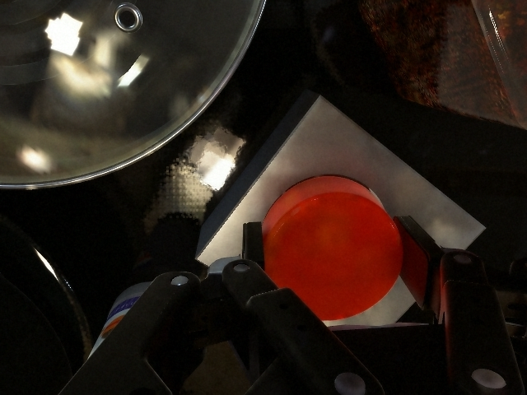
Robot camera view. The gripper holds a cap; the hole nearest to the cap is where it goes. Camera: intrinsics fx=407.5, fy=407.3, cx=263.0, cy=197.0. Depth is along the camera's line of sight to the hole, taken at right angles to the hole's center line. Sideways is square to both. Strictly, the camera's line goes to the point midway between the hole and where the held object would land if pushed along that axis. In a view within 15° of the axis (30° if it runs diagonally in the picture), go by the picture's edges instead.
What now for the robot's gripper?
Move the cap 0.6 mm farther from the camera. Then push it straight in.

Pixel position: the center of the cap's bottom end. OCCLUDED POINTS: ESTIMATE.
(323, 237)

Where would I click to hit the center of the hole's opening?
(323, 236)

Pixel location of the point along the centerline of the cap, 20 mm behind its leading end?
(331, 259)

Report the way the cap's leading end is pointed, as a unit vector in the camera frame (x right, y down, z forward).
[-0.03, -0.32, 0.95]

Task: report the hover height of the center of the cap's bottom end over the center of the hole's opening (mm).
1.8 mm

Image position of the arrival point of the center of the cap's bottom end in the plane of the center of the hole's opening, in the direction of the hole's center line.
(322, 236)
